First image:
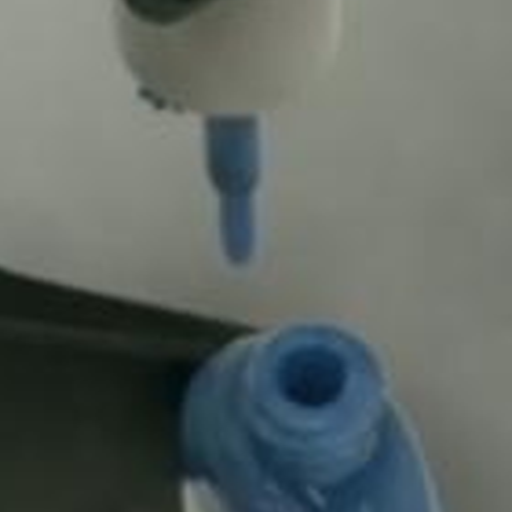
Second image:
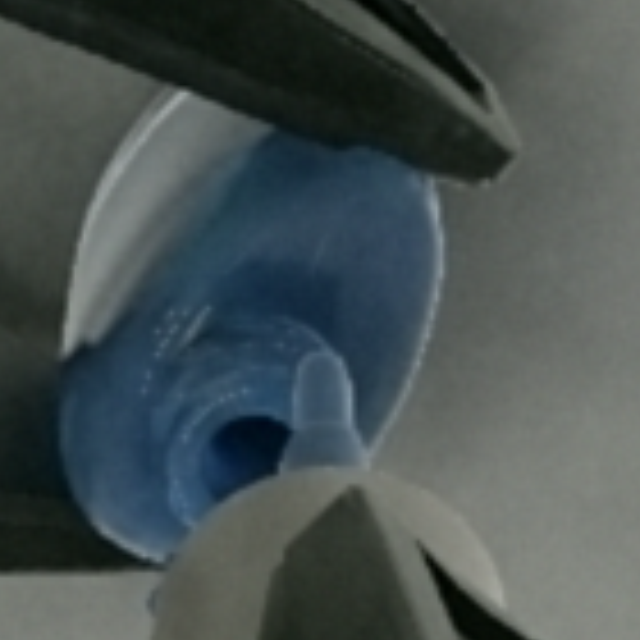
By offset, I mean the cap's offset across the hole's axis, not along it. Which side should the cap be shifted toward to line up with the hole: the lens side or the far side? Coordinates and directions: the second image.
the far side
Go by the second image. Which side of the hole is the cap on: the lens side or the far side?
the lens side
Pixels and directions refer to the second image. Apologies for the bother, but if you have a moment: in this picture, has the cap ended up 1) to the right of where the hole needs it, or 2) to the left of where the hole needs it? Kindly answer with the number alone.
1
